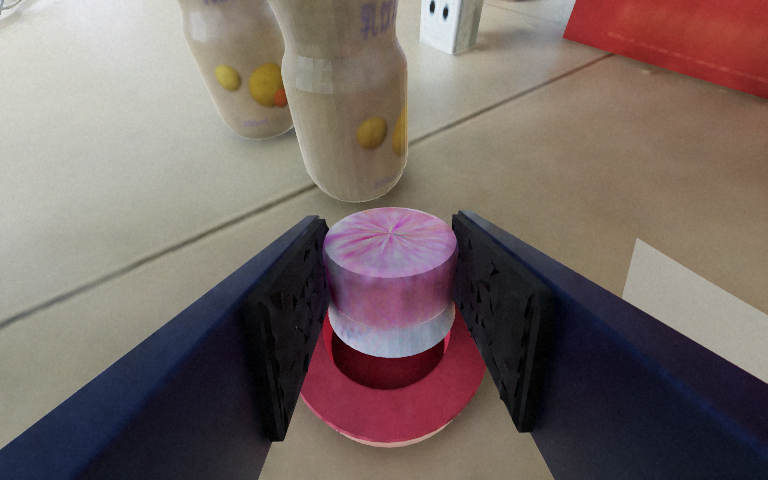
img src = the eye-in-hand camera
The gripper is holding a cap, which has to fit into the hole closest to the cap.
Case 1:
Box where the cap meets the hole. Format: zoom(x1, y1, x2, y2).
zoom(290, 160, 590, 460)
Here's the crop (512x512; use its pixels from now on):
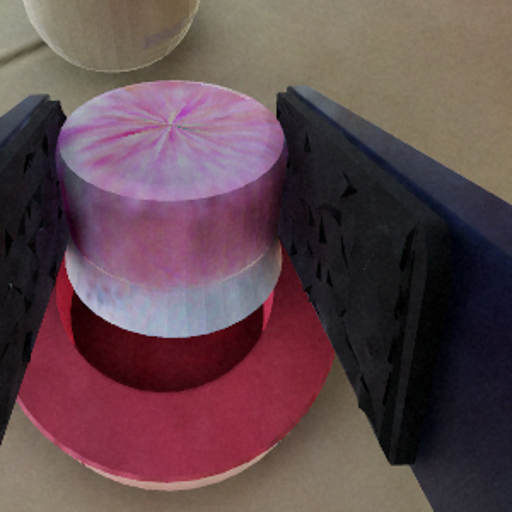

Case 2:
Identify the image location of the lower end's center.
(173, 244)

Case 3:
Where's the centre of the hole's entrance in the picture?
(164, 273)

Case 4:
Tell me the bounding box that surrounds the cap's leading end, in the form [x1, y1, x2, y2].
[65, 179, 281, 337]

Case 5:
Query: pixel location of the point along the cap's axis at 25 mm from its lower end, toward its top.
(171, 126)

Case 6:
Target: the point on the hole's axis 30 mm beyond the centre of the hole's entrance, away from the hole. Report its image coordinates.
(157, 190)

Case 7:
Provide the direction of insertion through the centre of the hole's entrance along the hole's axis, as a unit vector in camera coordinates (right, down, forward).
[0.04, 0.62, 0.78]

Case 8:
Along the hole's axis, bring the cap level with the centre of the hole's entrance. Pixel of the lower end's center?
(173, 264)

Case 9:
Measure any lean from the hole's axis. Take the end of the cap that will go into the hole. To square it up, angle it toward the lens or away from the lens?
Away from the lens

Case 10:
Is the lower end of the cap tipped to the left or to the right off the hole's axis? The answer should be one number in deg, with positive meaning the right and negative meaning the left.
-1.7

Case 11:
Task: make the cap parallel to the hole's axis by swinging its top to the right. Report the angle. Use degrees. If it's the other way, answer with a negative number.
-1.7

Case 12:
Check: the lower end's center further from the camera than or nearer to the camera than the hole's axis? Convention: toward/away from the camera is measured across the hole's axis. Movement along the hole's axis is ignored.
Further

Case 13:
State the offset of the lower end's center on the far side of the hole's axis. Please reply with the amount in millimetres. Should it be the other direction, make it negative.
+1.8
